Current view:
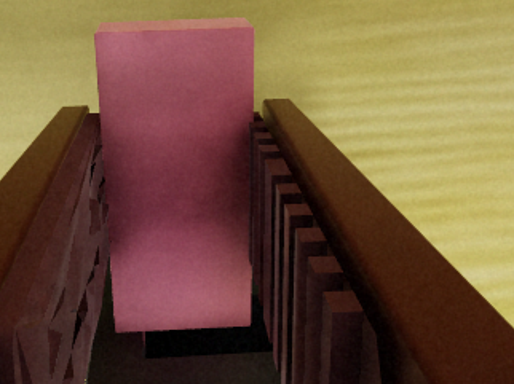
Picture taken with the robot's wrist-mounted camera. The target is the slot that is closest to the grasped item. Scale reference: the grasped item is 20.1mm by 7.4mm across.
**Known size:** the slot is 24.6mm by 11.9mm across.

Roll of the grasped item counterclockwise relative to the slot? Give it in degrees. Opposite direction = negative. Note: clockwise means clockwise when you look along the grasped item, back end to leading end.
-1
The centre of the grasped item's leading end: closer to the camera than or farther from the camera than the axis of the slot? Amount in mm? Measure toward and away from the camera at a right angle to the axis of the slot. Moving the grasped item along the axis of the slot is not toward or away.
2 mm farther
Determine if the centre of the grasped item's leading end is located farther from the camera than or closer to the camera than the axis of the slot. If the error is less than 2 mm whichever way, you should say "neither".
neither
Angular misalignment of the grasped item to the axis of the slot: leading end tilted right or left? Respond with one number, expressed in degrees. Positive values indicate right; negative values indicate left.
0
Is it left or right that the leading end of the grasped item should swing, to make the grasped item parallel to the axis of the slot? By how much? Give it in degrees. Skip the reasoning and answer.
0°
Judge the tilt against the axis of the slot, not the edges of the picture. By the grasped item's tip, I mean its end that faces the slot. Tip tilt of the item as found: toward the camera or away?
As found, the tip is tilted 2° away from the camera.
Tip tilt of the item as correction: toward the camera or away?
As correction, the tip should be tilted 2° toward the camera.
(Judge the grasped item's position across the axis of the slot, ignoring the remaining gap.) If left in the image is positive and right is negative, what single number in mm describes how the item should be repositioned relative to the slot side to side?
-6 mm
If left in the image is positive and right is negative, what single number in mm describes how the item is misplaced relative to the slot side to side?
+6 mm
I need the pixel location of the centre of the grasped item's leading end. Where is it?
[182, 312]
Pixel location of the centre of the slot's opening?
[224, 323]
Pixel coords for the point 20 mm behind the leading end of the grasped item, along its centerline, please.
[178, 196]
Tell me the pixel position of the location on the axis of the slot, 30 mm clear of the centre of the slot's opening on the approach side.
[223, 137]
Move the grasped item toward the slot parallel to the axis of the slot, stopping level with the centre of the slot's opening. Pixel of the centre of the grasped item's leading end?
[182, 316]
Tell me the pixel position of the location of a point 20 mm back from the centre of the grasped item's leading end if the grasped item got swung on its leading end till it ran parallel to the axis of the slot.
[178, 194]
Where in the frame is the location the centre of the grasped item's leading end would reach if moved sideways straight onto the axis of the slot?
[224, 319]
